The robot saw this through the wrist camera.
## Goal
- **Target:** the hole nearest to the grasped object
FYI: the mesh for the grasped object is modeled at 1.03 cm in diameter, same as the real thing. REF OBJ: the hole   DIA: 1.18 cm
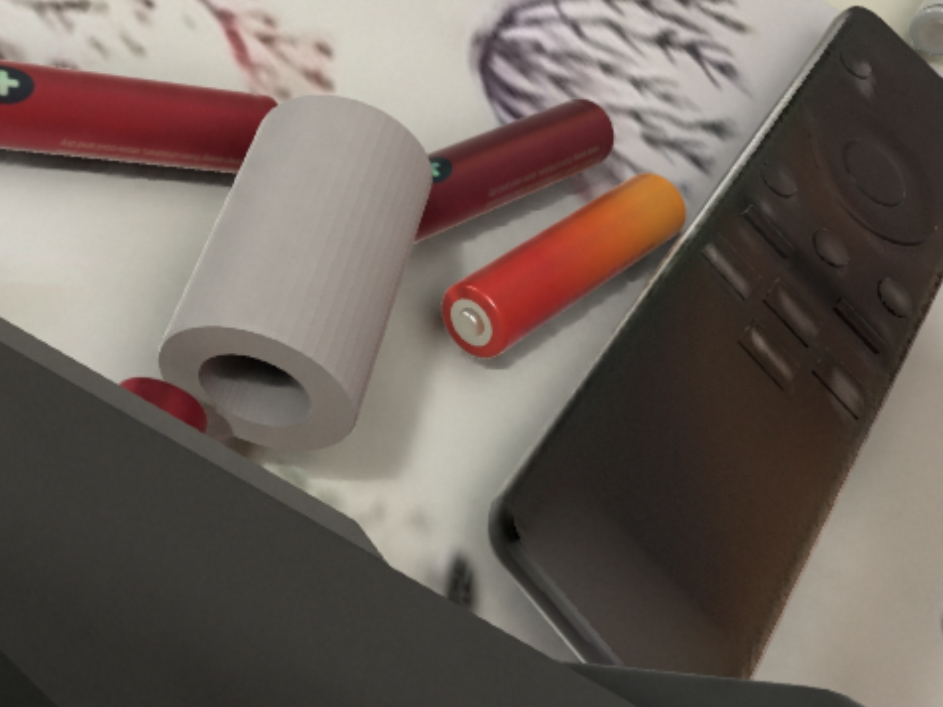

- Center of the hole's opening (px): (254, 391)
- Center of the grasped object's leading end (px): (166, 394)
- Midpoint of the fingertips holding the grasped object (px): (48, 688)
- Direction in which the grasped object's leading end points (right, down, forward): [0.32, -0.71, 0.62]
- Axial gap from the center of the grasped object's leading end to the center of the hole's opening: 0.002 m
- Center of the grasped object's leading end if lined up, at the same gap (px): (247, 409)
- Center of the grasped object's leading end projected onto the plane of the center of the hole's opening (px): (174, 377)
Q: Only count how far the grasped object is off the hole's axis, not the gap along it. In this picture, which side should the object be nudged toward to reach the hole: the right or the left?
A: It should be nudged toward the right.
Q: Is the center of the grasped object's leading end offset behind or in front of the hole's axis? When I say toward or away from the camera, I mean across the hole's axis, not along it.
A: Behind
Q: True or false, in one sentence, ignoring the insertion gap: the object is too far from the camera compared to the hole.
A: True, it is too far from the camera.
